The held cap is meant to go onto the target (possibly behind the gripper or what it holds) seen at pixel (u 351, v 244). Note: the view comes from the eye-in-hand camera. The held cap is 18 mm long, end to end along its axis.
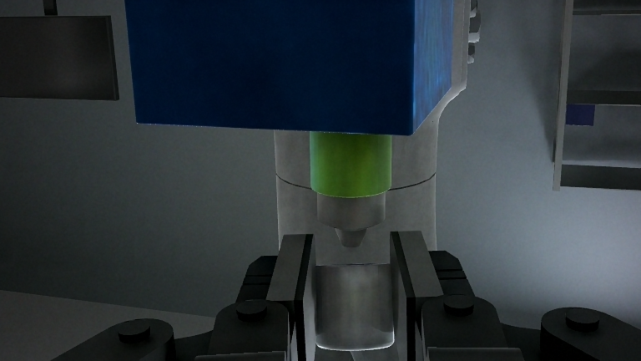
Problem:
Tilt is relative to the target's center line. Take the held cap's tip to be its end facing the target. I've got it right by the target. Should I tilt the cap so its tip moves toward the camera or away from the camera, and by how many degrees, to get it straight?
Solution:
Tip toward the camera, 22°
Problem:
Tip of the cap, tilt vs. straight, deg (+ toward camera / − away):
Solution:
-22°
